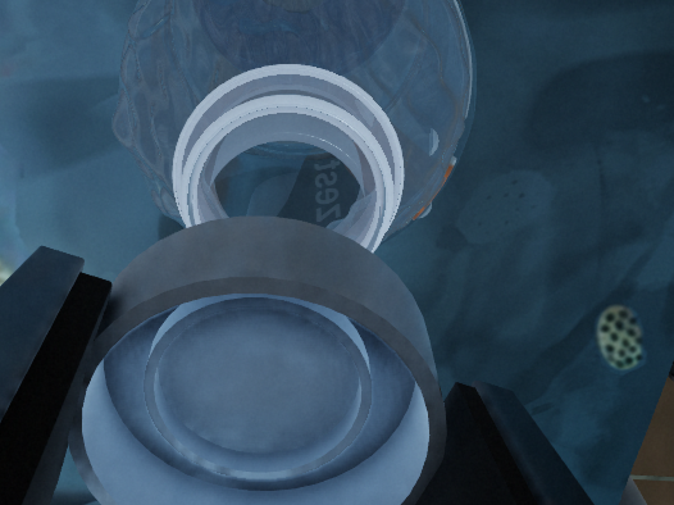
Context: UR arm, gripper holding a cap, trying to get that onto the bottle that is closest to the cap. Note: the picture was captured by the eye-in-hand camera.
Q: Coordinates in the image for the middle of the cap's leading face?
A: [259, 365]
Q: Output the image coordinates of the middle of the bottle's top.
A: [284, 219]
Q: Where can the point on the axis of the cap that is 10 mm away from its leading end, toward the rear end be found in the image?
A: [254, 428]
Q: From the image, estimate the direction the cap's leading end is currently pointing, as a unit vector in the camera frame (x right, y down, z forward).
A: [0.06, -0.58, 0.81]
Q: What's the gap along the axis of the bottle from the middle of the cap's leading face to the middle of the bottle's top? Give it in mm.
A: 52.3 mm
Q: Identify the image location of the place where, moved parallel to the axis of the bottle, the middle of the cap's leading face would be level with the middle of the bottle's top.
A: [276, 170]
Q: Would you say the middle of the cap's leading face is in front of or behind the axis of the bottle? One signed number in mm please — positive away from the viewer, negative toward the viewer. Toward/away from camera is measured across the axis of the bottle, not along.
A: -8.2
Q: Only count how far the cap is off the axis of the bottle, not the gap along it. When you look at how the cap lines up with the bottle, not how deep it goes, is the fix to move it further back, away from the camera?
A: Yes
